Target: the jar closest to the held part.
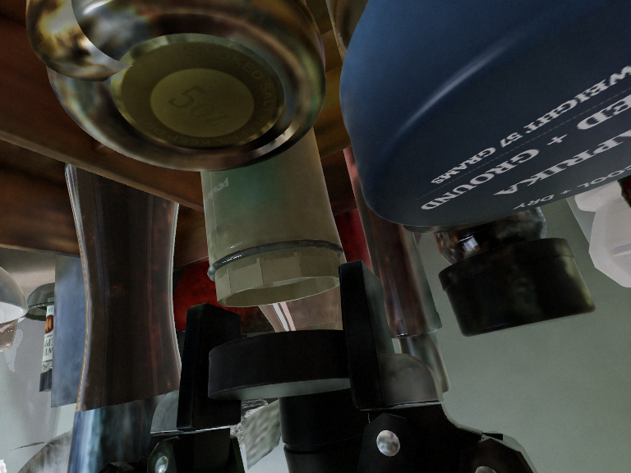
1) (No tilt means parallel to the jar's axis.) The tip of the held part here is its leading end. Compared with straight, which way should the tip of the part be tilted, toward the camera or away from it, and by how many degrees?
Toward the camera, 9.4°
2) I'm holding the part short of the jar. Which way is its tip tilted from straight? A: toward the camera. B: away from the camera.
B
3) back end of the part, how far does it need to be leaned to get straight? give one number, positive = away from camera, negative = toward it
+9.4°
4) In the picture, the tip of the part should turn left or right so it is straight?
left
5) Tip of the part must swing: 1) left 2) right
1
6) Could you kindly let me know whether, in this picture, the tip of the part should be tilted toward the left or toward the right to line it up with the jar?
The tip should be tilted toward the left.
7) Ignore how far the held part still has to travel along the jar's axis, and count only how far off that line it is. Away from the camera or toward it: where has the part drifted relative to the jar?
Toward it
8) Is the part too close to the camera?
Yes.
